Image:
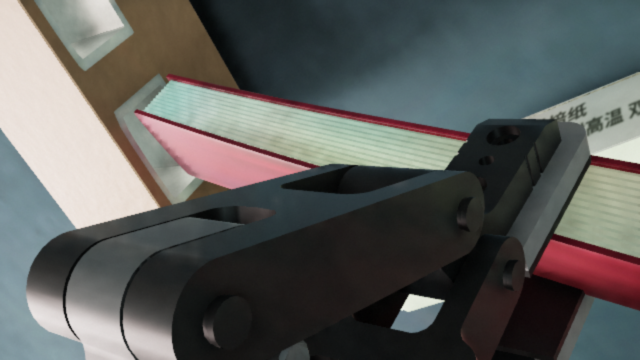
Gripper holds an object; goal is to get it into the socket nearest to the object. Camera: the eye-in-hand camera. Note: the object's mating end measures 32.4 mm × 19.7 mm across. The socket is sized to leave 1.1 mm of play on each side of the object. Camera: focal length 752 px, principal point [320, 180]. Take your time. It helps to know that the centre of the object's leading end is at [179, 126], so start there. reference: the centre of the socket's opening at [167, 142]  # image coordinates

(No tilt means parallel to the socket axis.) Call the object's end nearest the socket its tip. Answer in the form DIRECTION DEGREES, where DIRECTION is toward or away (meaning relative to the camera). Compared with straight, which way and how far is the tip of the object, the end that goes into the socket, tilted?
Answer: away 9

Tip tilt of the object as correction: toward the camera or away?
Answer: As correction, the tip should be tilted 9° toward the camera.

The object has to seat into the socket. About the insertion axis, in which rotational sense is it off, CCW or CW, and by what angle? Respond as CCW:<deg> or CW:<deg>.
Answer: CCW:12

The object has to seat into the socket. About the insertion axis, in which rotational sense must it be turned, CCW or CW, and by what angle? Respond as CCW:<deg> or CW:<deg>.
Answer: CW:12

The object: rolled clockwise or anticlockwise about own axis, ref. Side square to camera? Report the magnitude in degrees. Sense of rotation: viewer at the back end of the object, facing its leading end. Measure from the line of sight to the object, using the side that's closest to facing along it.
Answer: Clockwise, 32°

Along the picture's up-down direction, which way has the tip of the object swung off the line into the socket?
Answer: Upward

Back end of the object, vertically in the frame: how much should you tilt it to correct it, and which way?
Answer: 12°, up
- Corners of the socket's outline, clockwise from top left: [120, 119], [160, 84], [209, 162], [174, 199]
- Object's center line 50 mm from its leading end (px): [268, 146]
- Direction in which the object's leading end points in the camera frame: [-0.67, -0.17, 0.72]
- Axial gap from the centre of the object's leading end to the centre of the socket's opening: 6.4 mm
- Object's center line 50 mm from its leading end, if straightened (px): [284, 109]
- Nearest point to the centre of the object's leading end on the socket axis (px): [179, 140]
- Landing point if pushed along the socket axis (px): [167, 127]
